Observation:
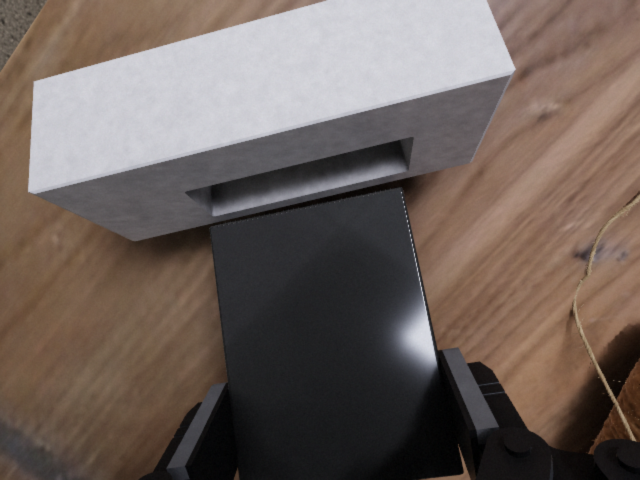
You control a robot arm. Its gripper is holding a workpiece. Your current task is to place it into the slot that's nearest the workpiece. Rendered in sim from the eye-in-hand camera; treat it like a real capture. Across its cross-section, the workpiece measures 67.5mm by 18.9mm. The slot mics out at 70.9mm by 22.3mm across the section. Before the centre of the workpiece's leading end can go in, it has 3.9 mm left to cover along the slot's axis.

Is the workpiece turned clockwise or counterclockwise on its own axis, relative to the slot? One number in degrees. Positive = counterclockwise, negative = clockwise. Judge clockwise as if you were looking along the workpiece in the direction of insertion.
2
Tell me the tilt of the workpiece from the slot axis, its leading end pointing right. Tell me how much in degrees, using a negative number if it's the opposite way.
1
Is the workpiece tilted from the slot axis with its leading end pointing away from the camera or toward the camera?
Toward
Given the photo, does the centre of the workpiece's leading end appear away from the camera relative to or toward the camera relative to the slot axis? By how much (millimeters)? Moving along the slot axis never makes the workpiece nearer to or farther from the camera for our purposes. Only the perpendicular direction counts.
Away, 16 mm
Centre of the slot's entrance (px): [302, 180]
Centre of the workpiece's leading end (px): [307, 210]
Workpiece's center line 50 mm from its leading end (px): [330, 352]
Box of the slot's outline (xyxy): [183, 136, 414, 216]
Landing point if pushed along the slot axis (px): [305, 200]
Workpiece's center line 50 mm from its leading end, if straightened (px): [334, 352]
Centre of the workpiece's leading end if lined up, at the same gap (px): [305, 191]
